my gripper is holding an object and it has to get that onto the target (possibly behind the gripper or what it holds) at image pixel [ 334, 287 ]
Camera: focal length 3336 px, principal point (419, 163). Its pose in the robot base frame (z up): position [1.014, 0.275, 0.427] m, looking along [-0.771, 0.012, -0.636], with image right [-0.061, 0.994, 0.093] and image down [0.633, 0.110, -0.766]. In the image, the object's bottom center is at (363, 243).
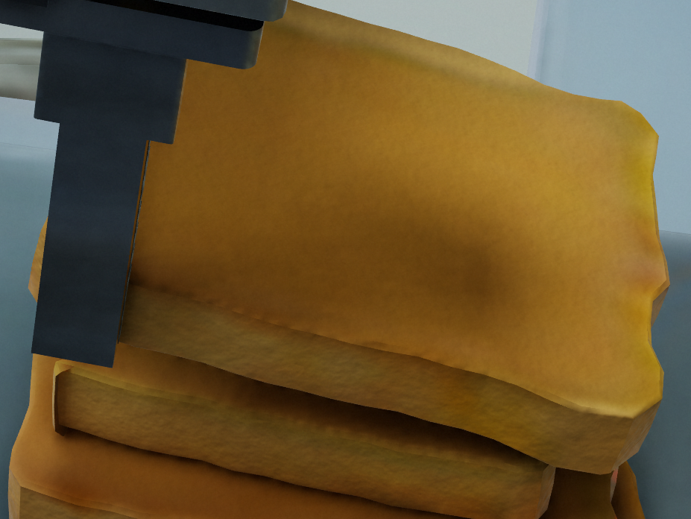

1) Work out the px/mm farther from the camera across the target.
4.3
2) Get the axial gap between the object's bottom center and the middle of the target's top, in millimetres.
10.9
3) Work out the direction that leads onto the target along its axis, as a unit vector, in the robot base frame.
[0.00, 0.00, -1.00]
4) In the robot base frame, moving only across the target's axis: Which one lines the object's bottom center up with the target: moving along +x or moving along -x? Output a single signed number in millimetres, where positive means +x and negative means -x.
-1.3
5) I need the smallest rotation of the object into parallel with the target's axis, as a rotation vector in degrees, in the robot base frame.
[9, 0, 0]
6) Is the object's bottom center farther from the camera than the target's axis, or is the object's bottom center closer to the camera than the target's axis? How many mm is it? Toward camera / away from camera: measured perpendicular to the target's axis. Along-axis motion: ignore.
1.3 mm closer
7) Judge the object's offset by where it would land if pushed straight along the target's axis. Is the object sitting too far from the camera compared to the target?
No
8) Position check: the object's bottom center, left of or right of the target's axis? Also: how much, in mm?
3.8 mm right
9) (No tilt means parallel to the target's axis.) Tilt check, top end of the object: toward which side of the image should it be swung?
Left
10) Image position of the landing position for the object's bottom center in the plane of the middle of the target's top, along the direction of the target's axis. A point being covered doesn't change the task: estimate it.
(357, 295)
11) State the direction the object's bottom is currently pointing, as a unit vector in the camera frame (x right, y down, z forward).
[-0.25, 0.74, 0.63]
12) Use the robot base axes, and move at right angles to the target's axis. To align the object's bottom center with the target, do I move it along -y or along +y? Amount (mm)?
3.8 mm -y
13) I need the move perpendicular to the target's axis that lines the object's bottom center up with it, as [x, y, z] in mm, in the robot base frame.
[-1.3, -3.8, 0.0]
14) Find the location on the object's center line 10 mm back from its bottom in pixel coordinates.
(379, 195)
